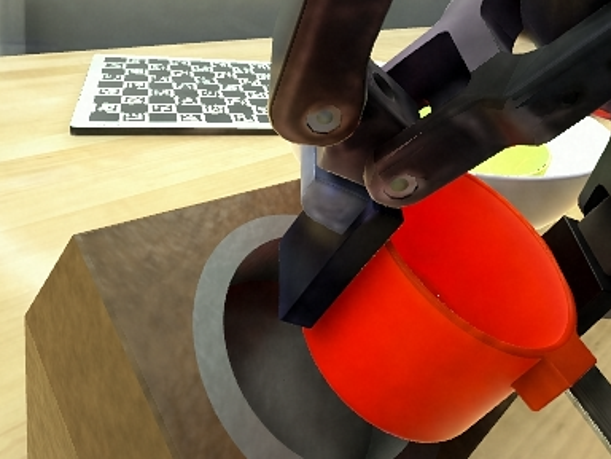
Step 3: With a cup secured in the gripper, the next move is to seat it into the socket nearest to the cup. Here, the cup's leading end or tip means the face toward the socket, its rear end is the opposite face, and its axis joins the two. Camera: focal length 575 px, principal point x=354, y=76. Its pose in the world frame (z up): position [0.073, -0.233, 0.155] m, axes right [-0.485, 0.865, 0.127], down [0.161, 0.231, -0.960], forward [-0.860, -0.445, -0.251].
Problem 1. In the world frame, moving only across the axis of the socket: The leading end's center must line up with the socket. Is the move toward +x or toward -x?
+x

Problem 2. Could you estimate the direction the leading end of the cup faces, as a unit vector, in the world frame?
[0.02, -0.44, -0.90]

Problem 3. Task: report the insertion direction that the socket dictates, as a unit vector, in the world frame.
[0.00, -0.52, -0.85]

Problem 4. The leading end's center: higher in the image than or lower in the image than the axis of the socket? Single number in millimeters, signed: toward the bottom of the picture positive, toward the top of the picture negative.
8.0

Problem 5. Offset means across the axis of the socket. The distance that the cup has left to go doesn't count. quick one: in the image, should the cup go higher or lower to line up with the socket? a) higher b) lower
a

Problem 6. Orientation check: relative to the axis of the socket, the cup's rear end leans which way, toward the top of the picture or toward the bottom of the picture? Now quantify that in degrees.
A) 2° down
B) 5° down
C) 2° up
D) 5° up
D

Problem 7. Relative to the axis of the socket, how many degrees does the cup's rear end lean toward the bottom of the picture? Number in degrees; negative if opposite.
-5

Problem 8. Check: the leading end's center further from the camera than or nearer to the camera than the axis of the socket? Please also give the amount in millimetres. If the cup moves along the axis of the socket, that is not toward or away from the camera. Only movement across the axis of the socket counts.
Further, 12.0 mm

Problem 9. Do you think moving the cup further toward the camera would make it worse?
No

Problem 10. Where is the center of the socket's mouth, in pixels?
x=330, y=337

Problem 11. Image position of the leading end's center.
x=388, y=335

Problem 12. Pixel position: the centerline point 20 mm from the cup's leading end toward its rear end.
x=434, y=283

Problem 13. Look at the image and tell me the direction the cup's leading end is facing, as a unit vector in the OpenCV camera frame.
[-0.50, 0.76, 0.41]

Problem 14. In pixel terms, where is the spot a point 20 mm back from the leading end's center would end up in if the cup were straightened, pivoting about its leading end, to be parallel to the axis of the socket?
x=440, y=290

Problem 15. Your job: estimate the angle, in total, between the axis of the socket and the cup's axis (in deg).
6°
